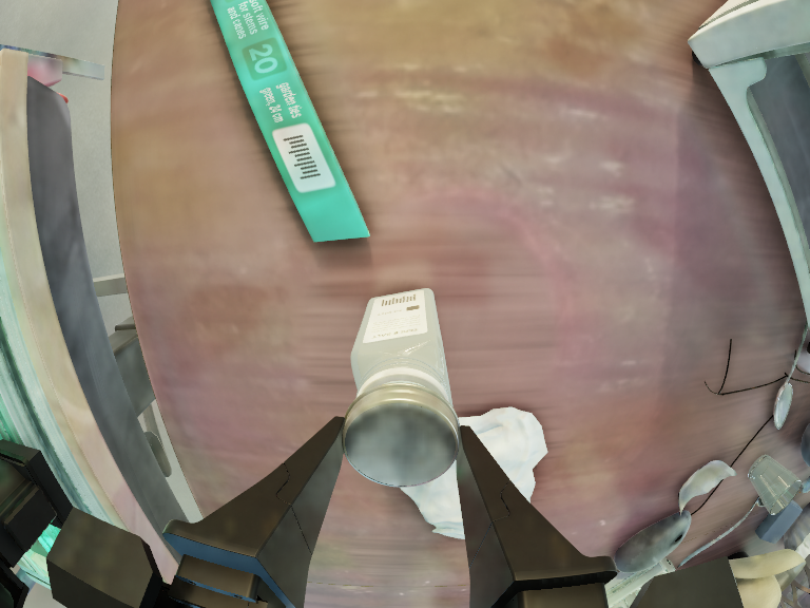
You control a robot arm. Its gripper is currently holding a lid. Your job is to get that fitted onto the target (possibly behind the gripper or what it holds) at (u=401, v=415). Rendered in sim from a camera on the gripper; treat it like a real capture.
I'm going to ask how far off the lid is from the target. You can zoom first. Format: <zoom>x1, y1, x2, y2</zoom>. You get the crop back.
<zoom>310, 350, 470, 510</zoom>
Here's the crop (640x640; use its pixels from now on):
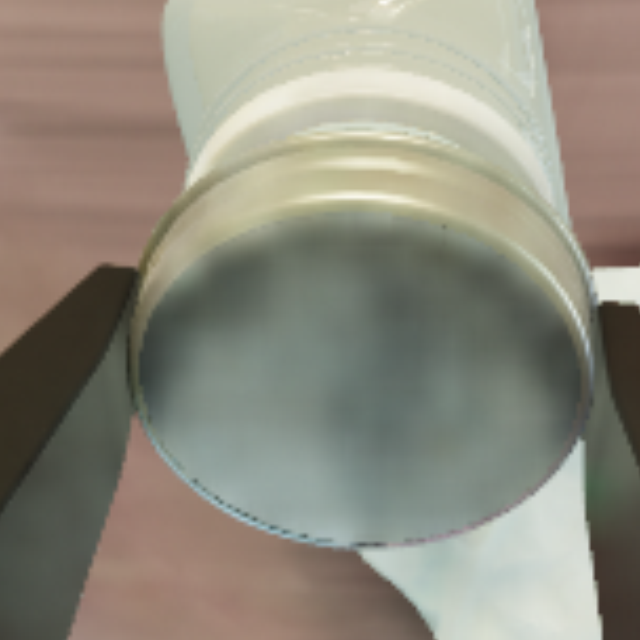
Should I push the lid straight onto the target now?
Yes. It's lined up and straight, so push it straight on.
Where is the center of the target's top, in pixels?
(365, 263)
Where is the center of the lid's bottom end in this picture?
(365, 322)
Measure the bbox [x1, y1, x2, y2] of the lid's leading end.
[135, 123, 597, 488]
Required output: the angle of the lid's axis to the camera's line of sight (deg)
38
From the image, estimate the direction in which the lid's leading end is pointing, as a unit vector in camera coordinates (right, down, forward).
[0.04, -0.33, 0.94]
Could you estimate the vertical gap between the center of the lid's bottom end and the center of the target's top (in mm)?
10
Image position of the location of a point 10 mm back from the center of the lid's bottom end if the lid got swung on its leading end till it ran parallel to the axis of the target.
(362, 387)
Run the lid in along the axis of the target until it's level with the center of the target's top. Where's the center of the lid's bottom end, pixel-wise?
(367, 263)
